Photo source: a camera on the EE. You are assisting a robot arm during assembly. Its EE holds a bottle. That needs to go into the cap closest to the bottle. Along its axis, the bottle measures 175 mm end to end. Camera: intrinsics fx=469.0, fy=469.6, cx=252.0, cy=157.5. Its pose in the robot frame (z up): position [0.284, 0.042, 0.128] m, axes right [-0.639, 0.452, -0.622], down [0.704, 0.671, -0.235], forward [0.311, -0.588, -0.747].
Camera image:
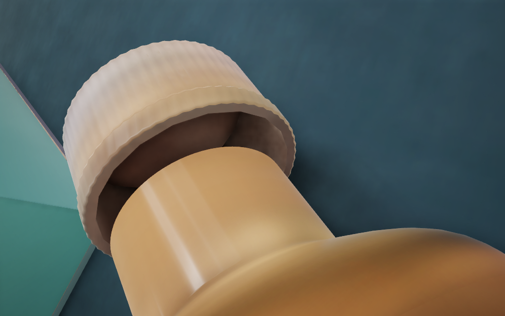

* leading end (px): (204, 221)
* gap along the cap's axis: 4.1 mm
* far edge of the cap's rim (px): (222, 237)
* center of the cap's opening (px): (199, 192)
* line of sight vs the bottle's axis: 52°
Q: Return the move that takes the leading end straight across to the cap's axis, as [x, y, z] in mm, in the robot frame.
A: [-3.2, 0.0, 1.8]
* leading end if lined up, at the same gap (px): (207, 208)
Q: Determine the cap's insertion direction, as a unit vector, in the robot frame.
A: [0.00, -1.00, 0.00]
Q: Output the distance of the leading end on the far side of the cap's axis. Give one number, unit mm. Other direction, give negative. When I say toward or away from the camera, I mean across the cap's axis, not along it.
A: 3.3
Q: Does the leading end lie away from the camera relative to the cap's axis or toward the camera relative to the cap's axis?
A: away
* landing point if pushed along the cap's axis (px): (195, 205)
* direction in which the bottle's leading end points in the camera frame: [-0.45, -0.60, 0.66]
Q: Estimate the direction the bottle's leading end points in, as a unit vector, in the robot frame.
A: [0.07, -0.99, -0.07]
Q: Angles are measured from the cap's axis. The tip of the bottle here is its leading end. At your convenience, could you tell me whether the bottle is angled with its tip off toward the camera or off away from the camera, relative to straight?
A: Away
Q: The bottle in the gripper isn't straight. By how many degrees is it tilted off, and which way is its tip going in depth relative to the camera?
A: 6°, tip away from the camera
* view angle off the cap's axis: 54°
